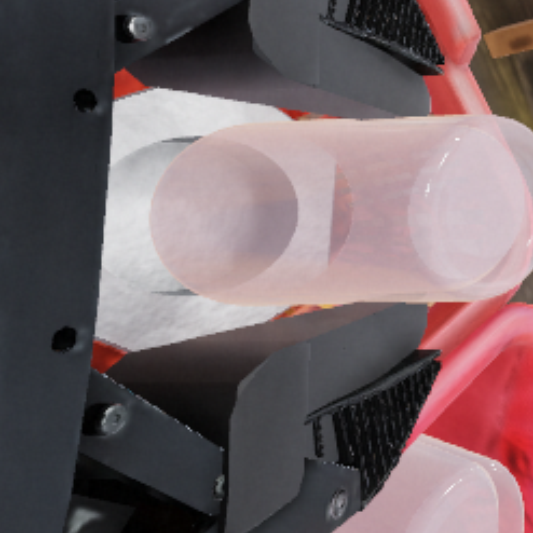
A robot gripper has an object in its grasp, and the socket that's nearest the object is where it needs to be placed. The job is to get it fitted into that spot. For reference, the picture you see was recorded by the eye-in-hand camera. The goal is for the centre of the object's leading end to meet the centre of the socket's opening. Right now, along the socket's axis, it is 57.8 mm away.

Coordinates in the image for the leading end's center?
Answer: [265, 211]

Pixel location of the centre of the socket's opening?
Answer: [203, 214]

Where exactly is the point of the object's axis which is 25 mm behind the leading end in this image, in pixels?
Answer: [319, 211]

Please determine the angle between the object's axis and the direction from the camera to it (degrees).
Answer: 33

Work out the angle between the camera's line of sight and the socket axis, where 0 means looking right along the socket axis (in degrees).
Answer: 19

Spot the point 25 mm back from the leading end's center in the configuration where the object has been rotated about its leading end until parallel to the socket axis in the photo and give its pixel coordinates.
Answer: [305, 210]

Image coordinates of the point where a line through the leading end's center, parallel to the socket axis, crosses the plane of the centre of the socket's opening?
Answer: [193, 214]

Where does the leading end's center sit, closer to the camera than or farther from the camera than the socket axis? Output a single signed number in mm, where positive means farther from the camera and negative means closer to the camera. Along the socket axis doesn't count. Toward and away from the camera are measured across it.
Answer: -3.3

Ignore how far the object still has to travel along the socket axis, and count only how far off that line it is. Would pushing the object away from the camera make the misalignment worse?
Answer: No

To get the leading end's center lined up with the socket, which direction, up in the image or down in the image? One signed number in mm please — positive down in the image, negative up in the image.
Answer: 0.3

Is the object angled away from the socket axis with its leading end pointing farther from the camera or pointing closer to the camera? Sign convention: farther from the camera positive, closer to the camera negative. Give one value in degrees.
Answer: -10

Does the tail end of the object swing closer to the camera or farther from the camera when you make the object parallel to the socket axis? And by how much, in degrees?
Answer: 10° closer
